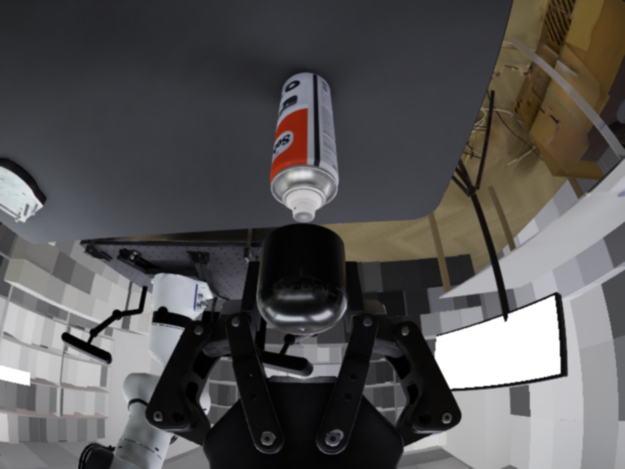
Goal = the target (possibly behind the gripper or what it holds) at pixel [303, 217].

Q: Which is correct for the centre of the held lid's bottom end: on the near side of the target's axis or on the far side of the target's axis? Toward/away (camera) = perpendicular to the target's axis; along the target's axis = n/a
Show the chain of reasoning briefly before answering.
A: Leading end at [302, 250], target at [303, 217]
Gap along the axis ≈ 27.1 mm
Pushed straight on, it lands at [303, 214]
Its miss has a component of 2.9 px to the near side
Scale that way ≈ 0.79 px/mm
Offset = 2.9 / 0.79 = 3.7 mm
Final answer: near side
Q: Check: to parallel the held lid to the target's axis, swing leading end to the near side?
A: yes
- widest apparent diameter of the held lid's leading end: 82 px
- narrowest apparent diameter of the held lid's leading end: 48 px
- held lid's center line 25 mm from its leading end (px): [302, 284]
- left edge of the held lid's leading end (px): [261, 249]
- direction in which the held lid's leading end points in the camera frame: [-0.01, -0.78, 0.62]
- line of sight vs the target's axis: 57 degrees
